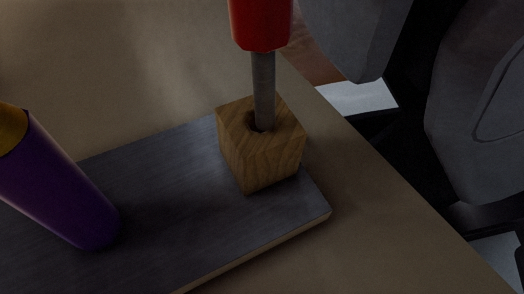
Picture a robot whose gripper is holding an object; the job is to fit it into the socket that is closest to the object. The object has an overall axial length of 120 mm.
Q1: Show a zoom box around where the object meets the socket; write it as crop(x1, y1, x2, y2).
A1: crop(220, 60, 320, 160)
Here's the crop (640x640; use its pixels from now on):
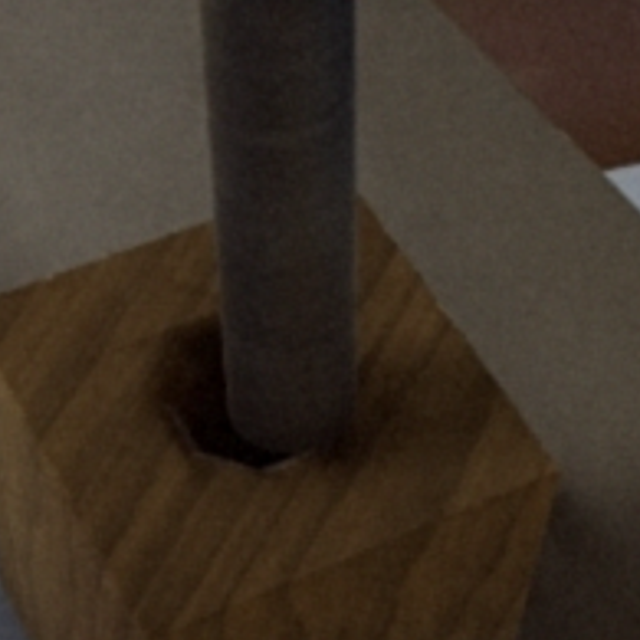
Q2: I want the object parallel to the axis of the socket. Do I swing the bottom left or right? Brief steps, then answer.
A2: Bottom at (293, 412)
30 mm back along its center line: (277, 26)
If it were straight, that would be at (320, 66)
The difference has a component of 45.5 px left
At about 18.63 px/mm, that's 45.5 / 18.63 = 2.4 mm
Its top leans asin(2.4 / 30) = 5° that way, so its bottom points right
Answer: Left
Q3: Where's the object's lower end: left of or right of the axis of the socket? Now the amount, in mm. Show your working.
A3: Bottom at (293, 412), socket at (255, 386)
Gap along the axis ≈ 1.1 mm
Pushed straight in, it lands at (292, 422)
Its miss has a component of 39.2 px right
Scale that way ≈ 15.05 px/mm
Offset = 39.2 / 15.05 = 2.6 mm
Answer: Right, 2.6 mm
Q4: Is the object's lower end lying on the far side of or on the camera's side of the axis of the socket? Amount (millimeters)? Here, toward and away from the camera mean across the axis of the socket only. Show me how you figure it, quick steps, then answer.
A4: Bottom at (293, 412), socket at (255, 386)
Gap along the axis ≈ 1.1 mm
Pushed straight in, it lands at (292, 422)
Its miss has a component of 33.6 px towards the camera
Scale that way ≈ 11.88 px/mm
Offset = 33.6 / 11.88 = 2.8 mm
Answer: Camera's side, 2.8 mm
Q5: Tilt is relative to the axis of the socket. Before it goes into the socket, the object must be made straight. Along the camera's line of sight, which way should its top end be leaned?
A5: Toward the camera
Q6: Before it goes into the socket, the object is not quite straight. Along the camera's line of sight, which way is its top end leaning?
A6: Away from the camera
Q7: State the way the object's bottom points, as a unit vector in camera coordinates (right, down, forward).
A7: [0.04, 0.64, 0.77]
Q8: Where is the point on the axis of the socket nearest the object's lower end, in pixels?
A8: (255, 376)
